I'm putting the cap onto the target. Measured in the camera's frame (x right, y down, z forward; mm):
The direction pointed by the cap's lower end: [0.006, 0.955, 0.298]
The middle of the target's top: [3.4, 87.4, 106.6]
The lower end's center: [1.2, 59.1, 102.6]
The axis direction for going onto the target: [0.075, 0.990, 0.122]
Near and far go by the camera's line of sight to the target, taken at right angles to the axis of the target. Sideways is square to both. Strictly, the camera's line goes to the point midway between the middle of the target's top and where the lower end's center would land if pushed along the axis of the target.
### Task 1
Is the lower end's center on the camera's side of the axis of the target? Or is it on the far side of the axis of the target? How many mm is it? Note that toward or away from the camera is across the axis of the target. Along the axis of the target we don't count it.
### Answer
0.5 mm to the camera's side

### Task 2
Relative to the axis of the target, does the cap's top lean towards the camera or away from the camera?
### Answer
Towards

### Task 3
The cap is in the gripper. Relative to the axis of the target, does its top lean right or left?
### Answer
Right
